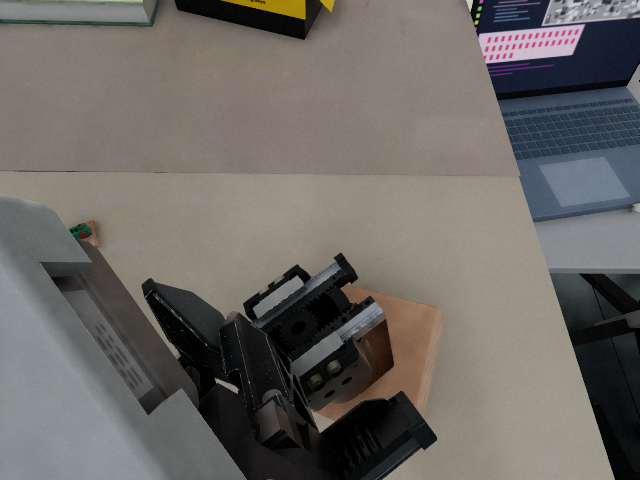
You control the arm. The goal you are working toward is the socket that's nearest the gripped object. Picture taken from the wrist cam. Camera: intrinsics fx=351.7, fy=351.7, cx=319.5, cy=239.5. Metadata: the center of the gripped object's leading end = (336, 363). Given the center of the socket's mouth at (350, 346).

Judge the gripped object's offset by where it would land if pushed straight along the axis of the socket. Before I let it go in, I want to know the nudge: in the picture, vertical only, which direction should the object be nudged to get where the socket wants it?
Up

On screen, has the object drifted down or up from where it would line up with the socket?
Down

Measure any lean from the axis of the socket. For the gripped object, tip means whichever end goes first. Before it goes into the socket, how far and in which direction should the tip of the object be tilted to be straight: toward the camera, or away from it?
3.9° toward the camera

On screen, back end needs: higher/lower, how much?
Lower, 15.0°

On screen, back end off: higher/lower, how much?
Higher, 15.0°

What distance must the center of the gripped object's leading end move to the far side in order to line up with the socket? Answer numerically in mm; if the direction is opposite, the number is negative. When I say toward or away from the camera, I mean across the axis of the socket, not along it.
-7.5

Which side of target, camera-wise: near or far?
Far.

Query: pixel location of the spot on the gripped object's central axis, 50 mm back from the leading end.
(310, 339)

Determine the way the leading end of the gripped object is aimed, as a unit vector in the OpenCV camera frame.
[0.32, 0.53, 0.79]

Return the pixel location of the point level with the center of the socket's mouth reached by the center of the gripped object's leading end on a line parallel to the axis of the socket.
(340, 363)
